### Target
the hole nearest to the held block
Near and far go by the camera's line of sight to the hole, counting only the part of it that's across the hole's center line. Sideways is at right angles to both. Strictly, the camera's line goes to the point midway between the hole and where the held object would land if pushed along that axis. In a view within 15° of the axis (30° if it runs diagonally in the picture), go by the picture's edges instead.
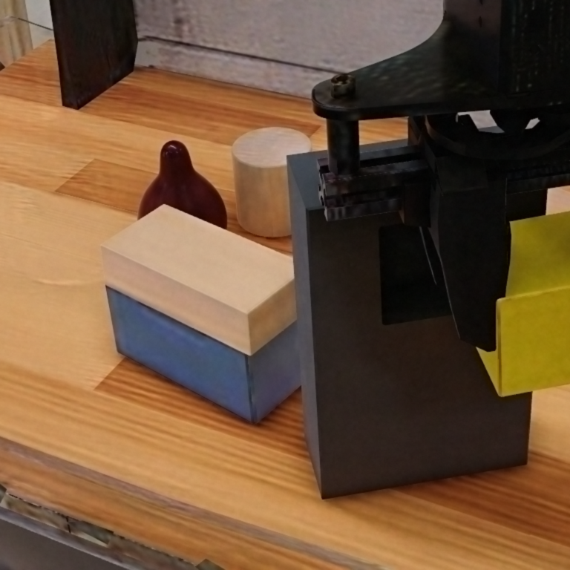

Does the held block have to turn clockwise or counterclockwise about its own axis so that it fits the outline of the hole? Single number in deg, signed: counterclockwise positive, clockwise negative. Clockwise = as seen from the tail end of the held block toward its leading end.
-2
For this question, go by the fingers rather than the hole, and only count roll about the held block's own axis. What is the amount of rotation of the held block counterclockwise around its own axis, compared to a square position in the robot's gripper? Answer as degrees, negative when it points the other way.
+2
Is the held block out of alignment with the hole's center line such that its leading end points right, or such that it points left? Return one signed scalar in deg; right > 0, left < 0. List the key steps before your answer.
Leading end at (516, 268)
20 mm back along its center line: (542, 316)
If it were straight, that would be at (543, 315)
The difference has a component of 1.1 px left
At about 4.3 px/mm, that's 1.1 / 4.3 = 0.3 mm
Its tail end leans asin(0.3 / 20) = 1° that way, so its leading end points right
Answer: +1
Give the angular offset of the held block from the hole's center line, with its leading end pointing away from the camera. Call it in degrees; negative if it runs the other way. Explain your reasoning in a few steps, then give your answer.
Leading end at (516, 268)
20 mm back along its center line: (542, 316)
If it were straight, that would be at (543, 315)
The difference has a component of 0.4 px away from the camera
At about 3.16 px/mm, that's 0.4 / 3.16 = 0.1 mm
Its tail end leans asin(0.1 / 20) = 0° that way
Answer: 0
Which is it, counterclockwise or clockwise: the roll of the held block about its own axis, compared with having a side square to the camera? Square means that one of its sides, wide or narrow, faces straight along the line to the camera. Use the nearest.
Clockwise
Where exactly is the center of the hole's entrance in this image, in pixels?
(435, 269)
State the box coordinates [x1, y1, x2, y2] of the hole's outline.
[378, 209, 493, 326]
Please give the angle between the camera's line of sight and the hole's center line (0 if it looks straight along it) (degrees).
38
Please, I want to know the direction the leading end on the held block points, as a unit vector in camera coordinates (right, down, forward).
[-0.17, -0.58, 0.80]
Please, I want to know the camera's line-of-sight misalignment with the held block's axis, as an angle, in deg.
40
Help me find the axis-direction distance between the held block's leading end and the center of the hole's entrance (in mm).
4.2
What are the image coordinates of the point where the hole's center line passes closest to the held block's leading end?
(440, 278)
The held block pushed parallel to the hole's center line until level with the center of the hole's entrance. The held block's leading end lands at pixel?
(510, 258)
